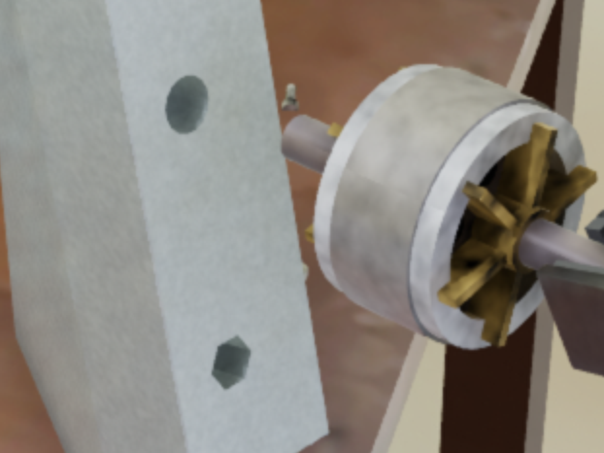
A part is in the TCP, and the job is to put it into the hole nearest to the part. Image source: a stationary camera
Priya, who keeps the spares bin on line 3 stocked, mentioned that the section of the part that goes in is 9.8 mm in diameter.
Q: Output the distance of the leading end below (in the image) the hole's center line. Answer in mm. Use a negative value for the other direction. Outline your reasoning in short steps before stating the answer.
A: Leading end at (296, 137), hole at (187, 104)
Gap along the axis ≈ 35.5 mm
Pushed straight in, it lands at (180, 109)
Its miss has a component of 6.6 px toward the bottom of the picture
Scale that way ≈ 4.6 px/mm
Offset = 6.6 / 4.6 = 1.4 mm
Answer: 1.4
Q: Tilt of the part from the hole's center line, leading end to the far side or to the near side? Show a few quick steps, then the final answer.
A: Leading end at (296, 137)
50 mm back along its center line: (482, 219)
If it were straight, that would be at (475, 179)
The difference has a component of 20.0 px to the far side
At about 3.18 px/mm, that's 20.0 / 3.18 = 6.3 mm
Its rear end leans asin(6.3 / 50) = 7° that way, so its leading end points to the near side
Answer: near side
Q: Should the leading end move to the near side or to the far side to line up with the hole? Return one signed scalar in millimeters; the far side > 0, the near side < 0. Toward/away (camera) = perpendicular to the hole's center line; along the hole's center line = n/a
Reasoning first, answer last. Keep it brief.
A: Leading end at (296, 137), hole at (187, 104)
Gap along the axis ≈ 35.5 mm
Pushed straight in, it lands at (180, 109)
Its miss has a component of 5.9 px to the near side
Scale that way ≈ 3.26 px/mm
Offset = 5.9 / 3.26 = 1.8 mm
Answer: 1.8
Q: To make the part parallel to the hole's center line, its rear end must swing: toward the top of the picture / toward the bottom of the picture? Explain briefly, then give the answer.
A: Leading end at (296, 137)
50 mm back along its center line: (482, 219)
If it were straight, that would be at (475, 179)
The difference has a component of 37.6 px toward the bottom of the picture
At about 5.01 px/mm, that's 37.6 / 5.01 = 7.5 mm
Its rear end leans asin(7.5 / 50) = 9° that way, so its leading end points toward the top of the picture
Answer: up
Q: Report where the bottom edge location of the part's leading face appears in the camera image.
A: (288, 159)
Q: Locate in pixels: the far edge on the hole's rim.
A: (207, 109)
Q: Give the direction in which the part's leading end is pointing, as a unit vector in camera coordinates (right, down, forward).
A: [-0.76, -0.33, 0.56]
